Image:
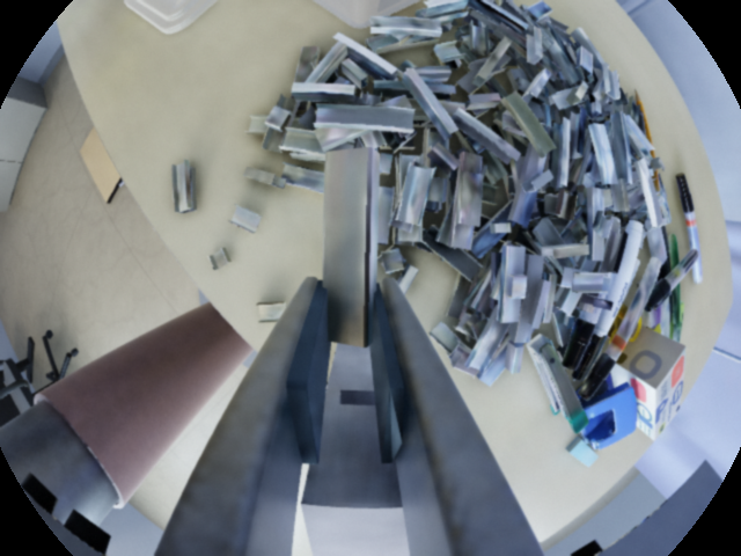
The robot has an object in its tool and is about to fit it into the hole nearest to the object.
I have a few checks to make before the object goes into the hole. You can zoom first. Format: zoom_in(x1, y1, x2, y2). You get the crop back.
zoom_in(120, 90, 490, 460)
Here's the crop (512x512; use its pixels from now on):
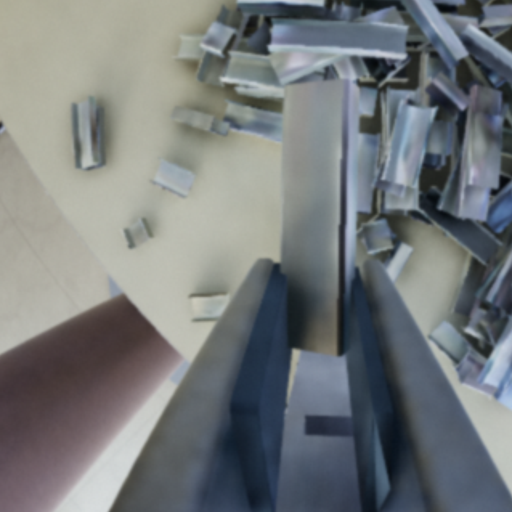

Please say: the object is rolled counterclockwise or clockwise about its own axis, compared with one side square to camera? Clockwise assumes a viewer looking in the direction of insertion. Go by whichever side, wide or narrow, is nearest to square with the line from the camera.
clockwise

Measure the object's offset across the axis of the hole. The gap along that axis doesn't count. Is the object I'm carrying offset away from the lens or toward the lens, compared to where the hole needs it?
It's offset toward the lens.

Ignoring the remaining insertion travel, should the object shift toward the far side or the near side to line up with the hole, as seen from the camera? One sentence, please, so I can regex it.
It should shift toward the far side.

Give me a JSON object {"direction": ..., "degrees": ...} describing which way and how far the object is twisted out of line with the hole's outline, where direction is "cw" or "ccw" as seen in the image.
{"direction": "cw", "degrees": 21}

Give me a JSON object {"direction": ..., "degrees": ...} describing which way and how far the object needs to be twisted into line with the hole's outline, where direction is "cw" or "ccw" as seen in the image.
{"direction": "ccw", "degrees": 21}

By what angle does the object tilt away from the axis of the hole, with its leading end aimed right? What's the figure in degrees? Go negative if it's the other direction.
1

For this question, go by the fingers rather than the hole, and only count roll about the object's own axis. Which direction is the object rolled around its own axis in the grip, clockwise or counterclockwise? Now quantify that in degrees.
clockwise, 24 degrees

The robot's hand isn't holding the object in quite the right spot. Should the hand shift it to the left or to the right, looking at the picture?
It should shift it to the right.
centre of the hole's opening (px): (337, 425)
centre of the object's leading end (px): (316, 346)
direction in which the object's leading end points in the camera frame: [-0.02, 0.99, 0.15]

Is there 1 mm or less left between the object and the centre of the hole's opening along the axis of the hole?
no
